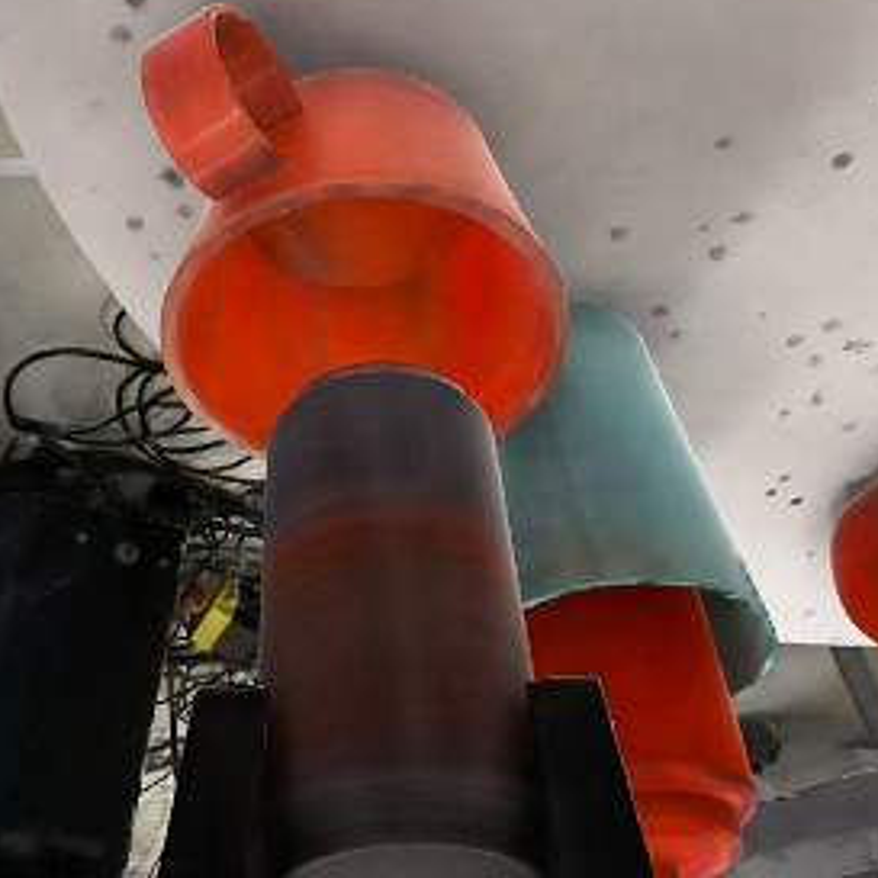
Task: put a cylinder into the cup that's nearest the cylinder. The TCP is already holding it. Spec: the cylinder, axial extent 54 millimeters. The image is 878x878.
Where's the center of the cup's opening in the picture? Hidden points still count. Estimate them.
[364, 351]
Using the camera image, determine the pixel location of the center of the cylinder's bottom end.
[378, 428]
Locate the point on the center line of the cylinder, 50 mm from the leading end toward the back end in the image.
[405, 850]
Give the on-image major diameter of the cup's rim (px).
377 px
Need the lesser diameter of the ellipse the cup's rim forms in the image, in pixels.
269 px
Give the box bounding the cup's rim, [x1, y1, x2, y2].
[176, 200, 553, 469]
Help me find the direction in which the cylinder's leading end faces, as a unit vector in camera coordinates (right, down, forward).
[-0.01, -0.71, 0.71]
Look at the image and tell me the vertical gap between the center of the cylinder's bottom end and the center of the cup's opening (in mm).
21.7 mm
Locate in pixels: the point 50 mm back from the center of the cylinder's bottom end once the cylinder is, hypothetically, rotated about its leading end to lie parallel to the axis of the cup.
[402, 851]
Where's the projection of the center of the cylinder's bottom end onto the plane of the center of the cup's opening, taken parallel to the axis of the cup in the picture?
[371, 309]
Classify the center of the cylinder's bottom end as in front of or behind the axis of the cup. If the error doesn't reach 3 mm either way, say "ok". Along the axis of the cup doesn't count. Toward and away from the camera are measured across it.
In front
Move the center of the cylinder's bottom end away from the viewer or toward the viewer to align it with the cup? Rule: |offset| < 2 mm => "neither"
Away
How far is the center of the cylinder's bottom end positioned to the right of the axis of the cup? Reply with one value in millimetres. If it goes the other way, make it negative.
+1.3
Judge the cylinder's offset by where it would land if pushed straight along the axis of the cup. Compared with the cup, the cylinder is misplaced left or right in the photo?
Right
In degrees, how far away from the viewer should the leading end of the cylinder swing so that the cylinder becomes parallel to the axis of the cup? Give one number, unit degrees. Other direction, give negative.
-0.3
